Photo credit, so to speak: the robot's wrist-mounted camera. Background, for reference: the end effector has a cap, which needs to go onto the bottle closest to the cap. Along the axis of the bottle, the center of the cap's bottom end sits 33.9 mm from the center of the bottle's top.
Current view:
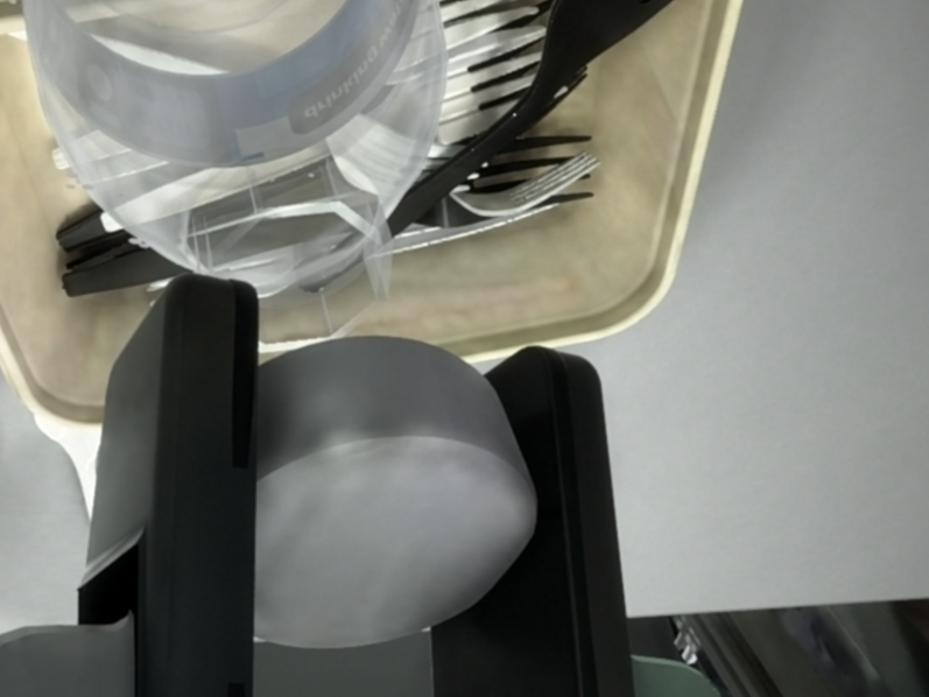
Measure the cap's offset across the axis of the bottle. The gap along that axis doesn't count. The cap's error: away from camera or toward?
Toward the camera.
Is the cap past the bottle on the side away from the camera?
No
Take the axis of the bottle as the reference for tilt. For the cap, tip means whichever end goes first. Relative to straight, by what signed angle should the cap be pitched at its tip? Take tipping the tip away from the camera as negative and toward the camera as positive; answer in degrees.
+3°
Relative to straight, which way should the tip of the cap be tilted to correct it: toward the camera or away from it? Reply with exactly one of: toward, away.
toward
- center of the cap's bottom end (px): (344, 452)
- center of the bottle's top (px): (297, 282)
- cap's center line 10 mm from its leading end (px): (365, 538)
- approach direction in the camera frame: [-0.19, -0.76, 0.62]
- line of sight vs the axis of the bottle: 43°
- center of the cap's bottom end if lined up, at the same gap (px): (355, 512)
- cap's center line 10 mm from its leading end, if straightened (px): (366, 542)
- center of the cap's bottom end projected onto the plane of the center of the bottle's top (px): (284, 216)
